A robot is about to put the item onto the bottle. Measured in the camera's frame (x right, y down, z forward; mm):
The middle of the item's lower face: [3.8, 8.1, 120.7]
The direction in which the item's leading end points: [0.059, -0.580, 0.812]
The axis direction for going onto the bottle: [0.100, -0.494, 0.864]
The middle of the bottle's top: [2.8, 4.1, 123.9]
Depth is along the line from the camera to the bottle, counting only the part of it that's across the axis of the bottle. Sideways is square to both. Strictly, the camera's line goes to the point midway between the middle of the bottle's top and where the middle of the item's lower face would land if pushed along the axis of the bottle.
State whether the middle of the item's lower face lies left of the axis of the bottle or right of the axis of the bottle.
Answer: Right
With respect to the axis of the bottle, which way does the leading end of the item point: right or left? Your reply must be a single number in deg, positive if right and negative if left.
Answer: -3
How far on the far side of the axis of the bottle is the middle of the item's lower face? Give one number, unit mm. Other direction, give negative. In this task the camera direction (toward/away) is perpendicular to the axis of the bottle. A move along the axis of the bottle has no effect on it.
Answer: 1.7
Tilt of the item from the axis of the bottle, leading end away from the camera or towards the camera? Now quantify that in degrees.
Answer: 5° towards
